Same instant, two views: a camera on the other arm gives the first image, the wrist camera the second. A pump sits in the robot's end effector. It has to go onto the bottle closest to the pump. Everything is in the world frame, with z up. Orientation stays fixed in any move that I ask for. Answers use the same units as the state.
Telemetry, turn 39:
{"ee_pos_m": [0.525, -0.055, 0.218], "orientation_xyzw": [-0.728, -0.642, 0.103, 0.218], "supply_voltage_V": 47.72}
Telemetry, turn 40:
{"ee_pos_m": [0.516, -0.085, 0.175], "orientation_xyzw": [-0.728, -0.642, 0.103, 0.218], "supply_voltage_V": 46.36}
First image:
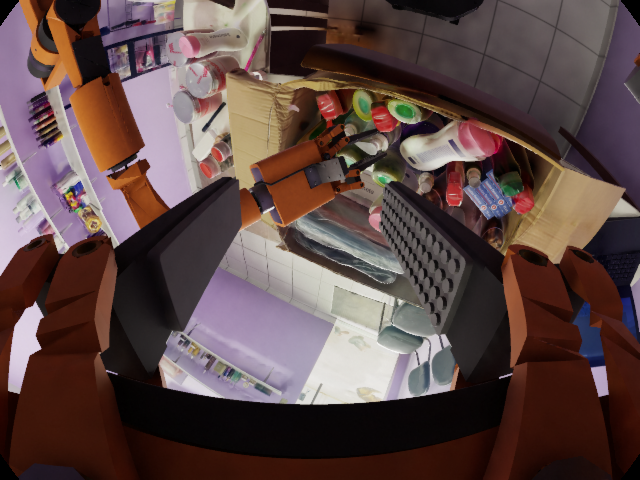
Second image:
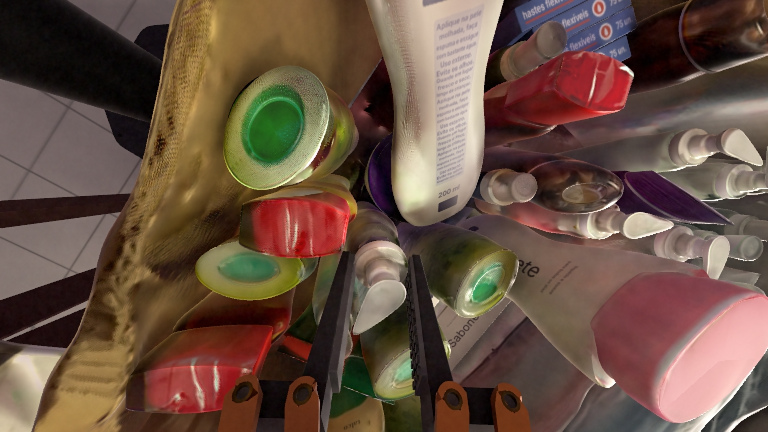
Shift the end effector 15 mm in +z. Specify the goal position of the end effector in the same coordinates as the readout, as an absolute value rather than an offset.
[0.516, -0.085, 0.190]
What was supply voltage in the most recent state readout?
46.36 V
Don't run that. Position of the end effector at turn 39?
[0.525, -0.055, 0.218]
